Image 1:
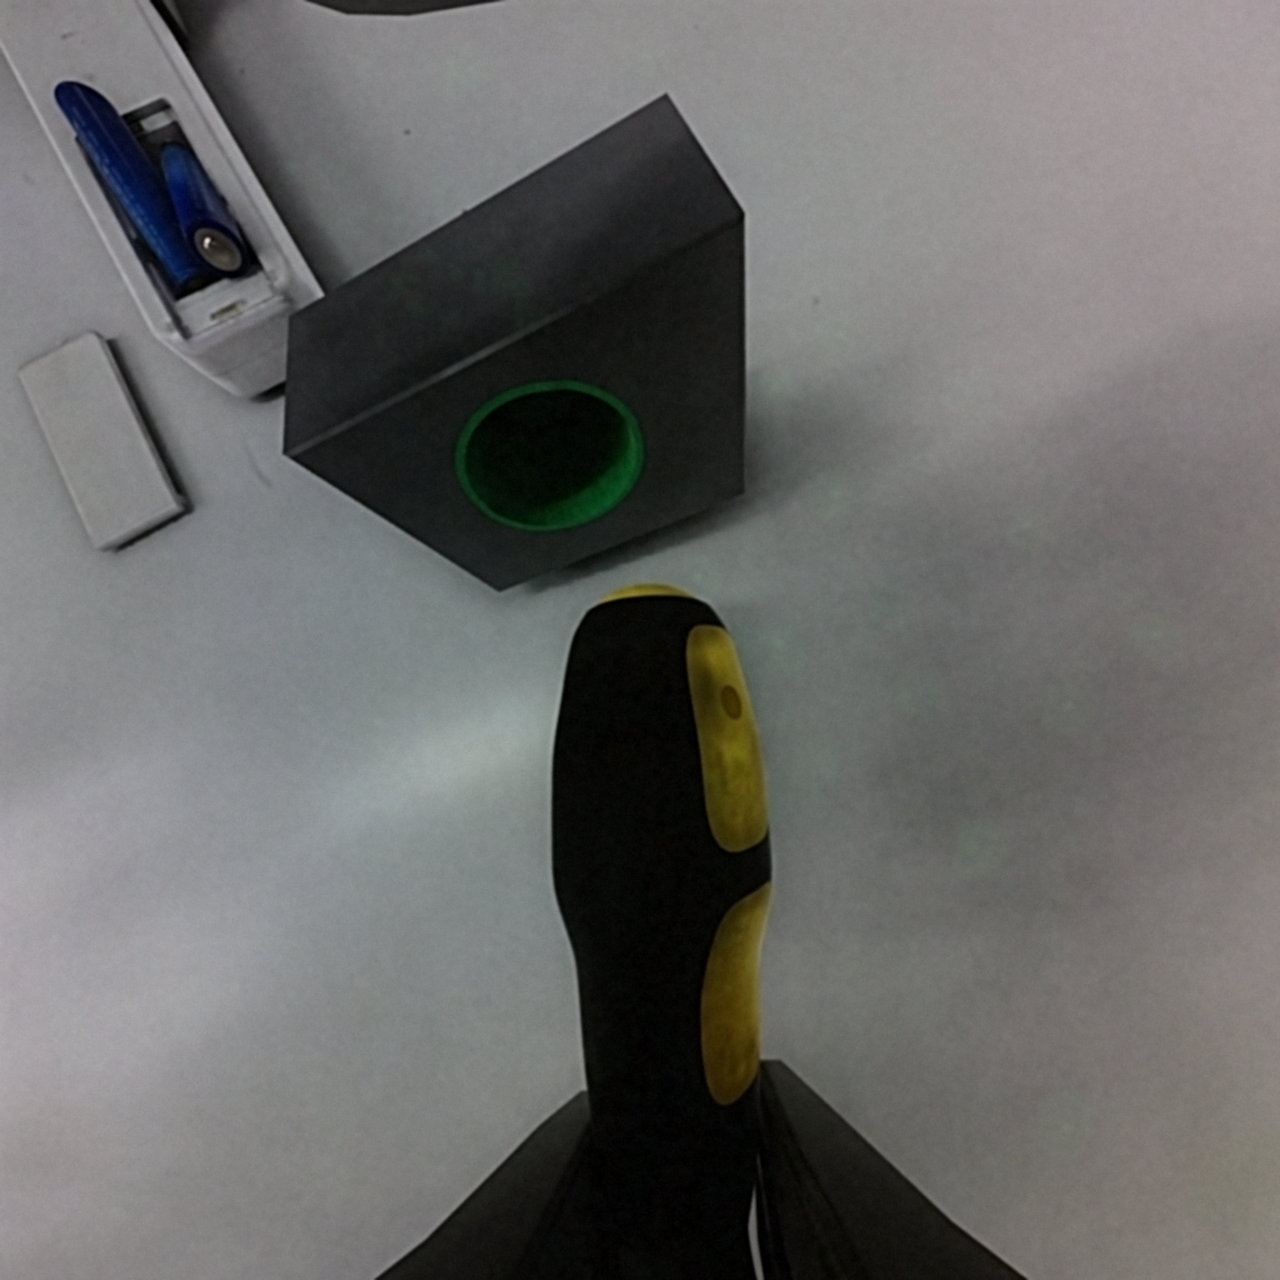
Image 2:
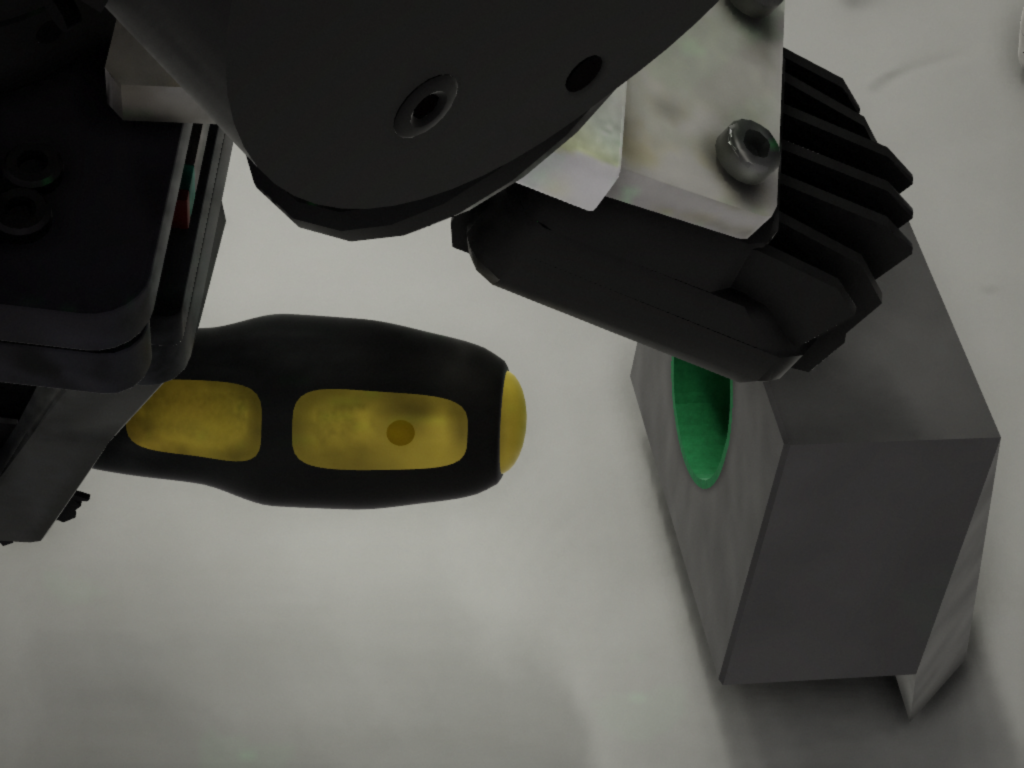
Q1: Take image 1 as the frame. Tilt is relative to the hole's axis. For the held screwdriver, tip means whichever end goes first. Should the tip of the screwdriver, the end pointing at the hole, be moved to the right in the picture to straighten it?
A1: No

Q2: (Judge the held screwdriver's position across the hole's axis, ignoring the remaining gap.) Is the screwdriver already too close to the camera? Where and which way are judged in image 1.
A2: Yes

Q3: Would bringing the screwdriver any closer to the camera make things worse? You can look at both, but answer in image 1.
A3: Yes

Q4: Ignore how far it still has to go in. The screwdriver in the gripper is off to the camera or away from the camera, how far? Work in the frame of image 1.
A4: To the camera, 3 mm.

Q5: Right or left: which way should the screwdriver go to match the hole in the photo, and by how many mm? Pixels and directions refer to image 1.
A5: Left, 8 mm

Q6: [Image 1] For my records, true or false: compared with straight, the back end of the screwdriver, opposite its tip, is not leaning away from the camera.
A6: False
